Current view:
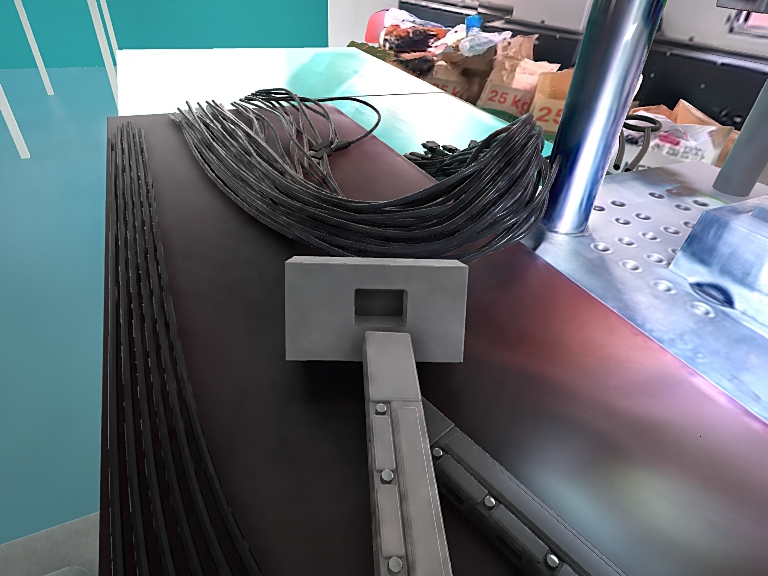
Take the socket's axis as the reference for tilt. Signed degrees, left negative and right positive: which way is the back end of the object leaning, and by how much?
+3°
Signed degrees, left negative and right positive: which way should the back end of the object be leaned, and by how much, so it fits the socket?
-3°
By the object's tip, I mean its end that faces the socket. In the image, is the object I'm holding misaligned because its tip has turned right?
No
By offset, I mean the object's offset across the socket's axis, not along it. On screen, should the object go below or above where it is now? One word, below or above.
above
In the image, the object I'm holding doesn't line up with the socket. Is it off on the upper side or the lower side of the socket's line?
lower
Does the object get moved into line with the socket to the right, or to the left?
left
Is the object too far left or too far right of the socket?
right
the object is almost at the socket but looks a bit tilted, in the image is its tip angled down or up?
its tip is angled up.
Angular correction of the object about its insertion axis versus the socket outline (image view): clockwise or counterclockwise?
counterclockwise
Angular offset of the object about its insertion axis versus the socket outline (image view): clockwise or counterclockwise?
clockwise
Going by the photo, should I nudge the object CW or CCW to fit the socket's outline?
Nudge it 5° CCW.
